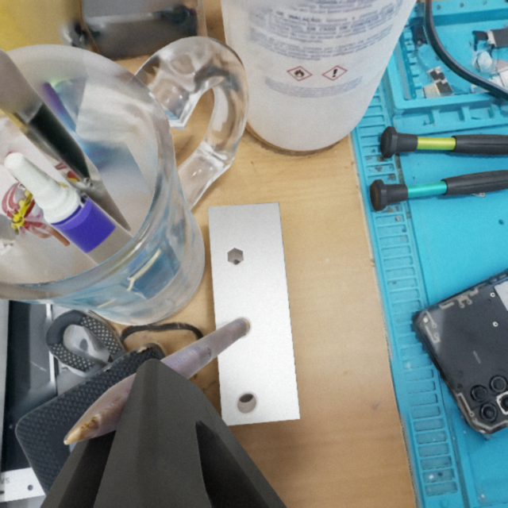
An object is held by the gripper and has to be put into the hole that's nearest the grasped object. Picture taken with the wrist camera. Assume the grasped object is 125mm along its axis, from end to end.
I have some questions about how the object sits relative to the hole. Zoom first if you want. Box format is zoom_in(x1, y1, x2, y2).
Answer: zoom_in(200, 280, 300, 380)
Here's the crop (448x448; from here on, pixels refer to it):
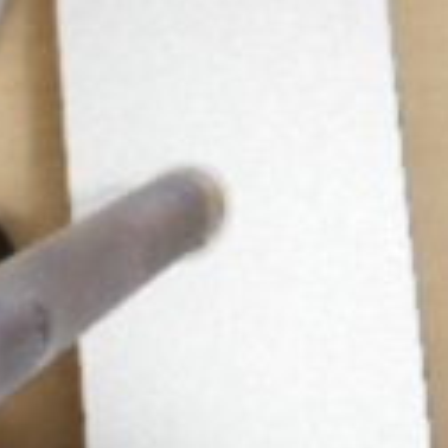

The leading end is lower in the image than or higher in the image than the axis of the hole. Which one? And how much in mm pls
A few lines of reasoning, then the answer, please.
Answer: Leading end at (185,207), hole at (183,212)
Gap along the axis ≈ 18.0 mm
Pushed straight in, it lands at (184,211)
Its miss has a component of 1.4 px up in the image
Scale that way ≈ 9.99 px/mm
Offset = 1.4 / 9.99 = 0.1 mm
Final answer: higher, 0.1 mm

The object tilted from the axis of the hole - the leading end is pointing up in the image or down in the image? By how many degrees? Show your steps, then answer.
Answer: Leading end at (185,207)
50 mm back along its center line: (48,298)
If it were straight, that would be at (188,191)
The difference has a component of 107.4 px down in the image
At about 15.15 px/mm, that's 107.4 / 15.15 = 7.1 mm
Its back end leans asin(7.1 / 50) = 8° that way, so its leading end points up in the image
Final answer: up, 8 degrees
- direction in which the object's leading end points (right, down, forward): [0.16, 0.04, 0.99]
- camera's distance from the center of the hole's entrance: 20.1 cm
